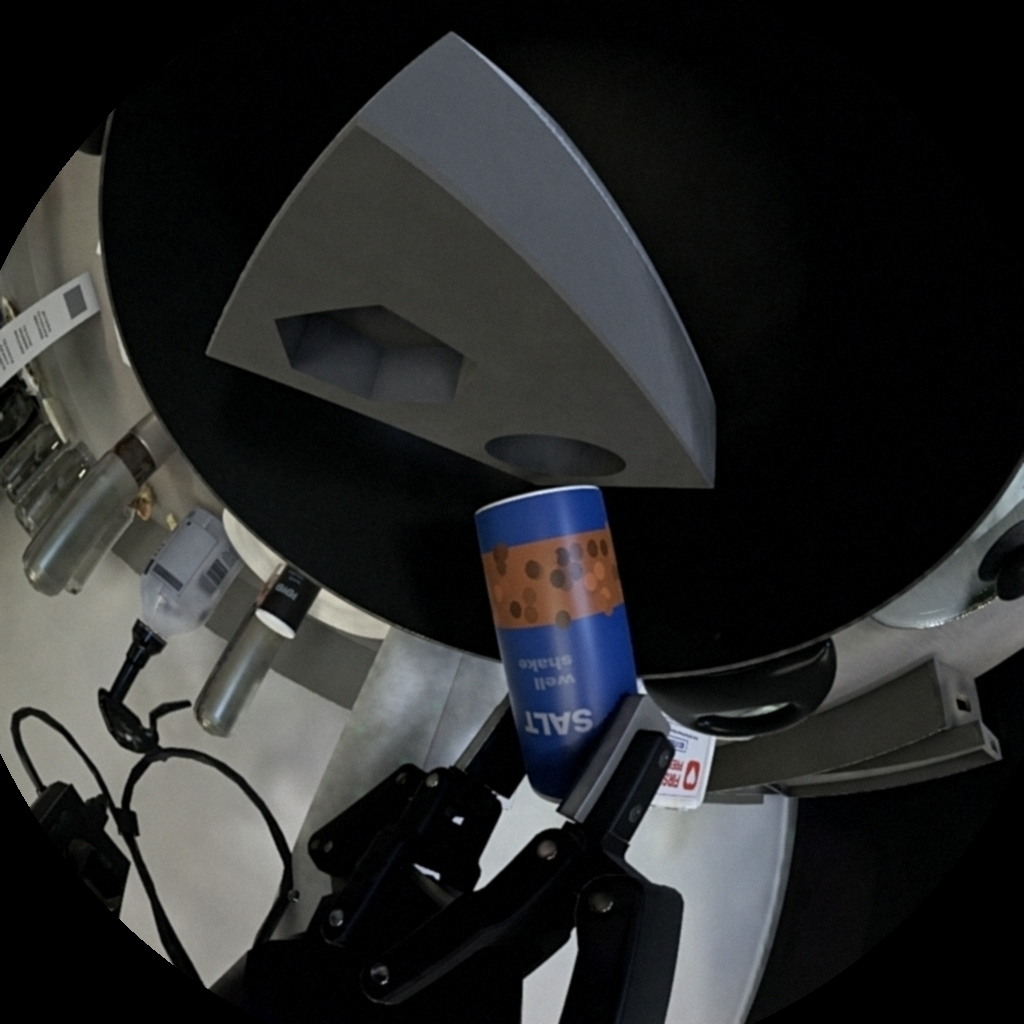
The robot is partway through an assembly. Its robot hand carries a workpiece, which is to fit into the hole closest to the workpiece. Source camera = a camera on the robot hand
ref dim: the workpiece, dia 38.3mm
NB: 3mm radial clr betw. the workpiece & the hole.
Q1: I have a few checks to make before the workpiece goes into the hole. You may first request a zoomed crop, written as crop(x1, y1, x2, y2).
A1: crop(320, 380, 770, 830)
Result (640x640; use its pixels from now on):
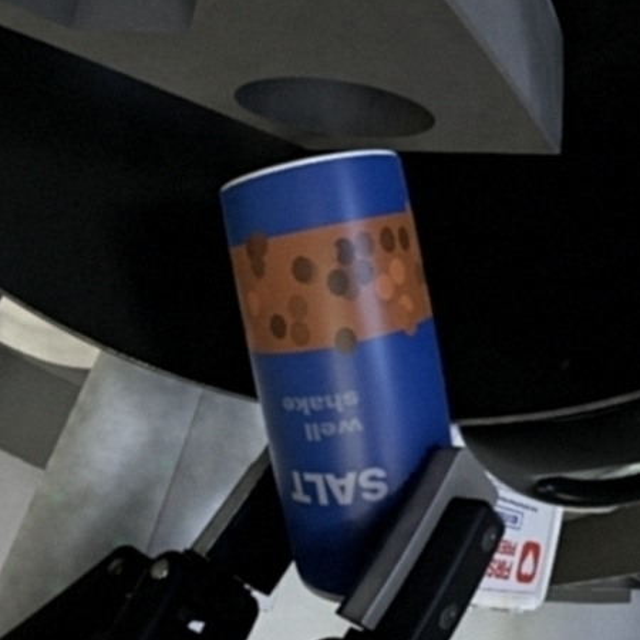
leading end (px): (309, 173)
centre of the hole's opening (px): (334, 112)
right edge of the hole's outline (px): (432, 127)
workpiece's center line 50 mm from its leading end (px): (354, 405)
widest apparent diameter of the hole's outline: 203 px
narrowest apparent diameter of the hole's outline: 55 px
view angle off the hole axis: 75 deg
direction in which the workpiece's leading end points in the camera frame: [-0.19, -0.97, 0.14]
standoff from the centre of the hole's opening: 14.7 mm
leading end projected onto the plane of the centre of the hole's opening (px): (318, 106)
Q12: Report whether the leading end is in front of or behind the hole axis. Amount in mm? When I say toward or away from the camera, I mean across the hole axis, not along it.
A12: in front, 2.7 mm
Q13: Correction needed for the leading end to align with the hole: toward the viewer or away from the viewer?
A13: away
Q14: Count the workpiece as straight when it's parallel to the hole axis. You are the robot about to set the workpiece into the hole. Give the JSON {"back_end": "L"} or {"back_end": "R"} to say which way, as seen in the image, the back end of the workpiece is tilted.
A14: {"back_end": "R"}
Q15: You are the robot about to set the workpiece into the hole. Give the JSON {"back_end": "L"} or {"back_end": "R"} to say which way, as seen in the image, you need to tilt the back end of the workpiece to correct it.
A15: {"back_end": "L"}
